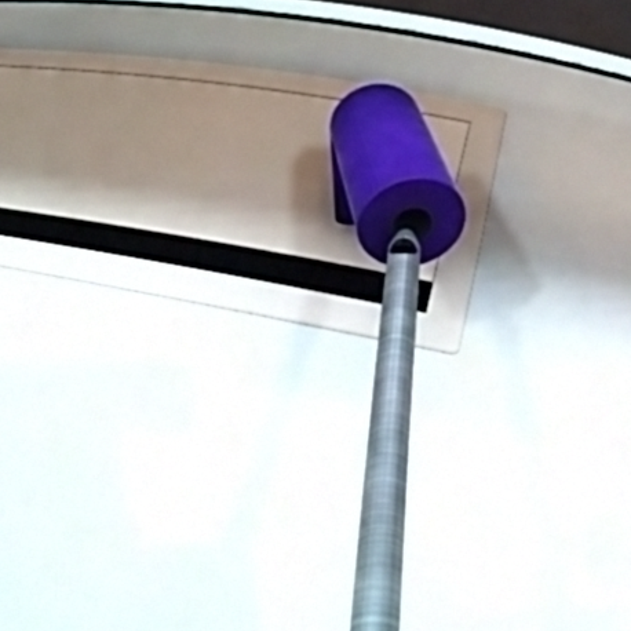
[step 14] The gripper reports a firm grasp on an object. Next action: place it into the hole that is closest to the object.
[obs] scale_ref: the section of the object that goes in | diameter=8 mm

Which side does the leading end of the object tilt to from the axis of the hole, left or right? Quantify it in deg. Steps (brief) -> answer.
Leading end at x=405, y=235
50 mm back along its center line: x=393, y=375
If it were straight, that would be at x=456, y=380
The difference has a component of 56.5 px left
At about 4.88 px/mm, that's 56.5 / 4.88 = 11.6 mm
Its rear end leans asin(11.6 / 50) = 13° that way, so its leading end points right
=> 13 deg right
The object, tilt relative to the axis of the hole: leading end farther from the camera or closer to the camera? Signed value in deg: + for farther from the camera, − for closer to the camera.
7
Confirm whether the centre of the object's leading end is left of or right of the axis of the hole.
left
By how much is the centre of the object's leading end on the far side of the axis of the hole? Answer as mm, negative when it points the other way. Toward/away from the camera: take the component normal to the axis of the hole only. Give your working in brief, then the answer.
Leading end at x=405, y=235, hole at x=412, y=224
Gap along the axis ≈ 7.7 mm
Pushed straight in, it lands at x=399, y=218
Its miss has a component of 10.6 px closer to the camera
Scale that way ≈ 2.99 px/mm
Offset = 10.6 / 2.99 = 3.5 mm
=> -3.5
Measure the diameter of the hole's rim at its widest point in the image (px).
40
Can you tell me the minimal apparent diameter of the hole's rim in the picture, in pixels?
31
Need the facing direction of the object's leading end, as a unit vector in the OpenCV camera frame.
[0.01, -0.72, 0.69]
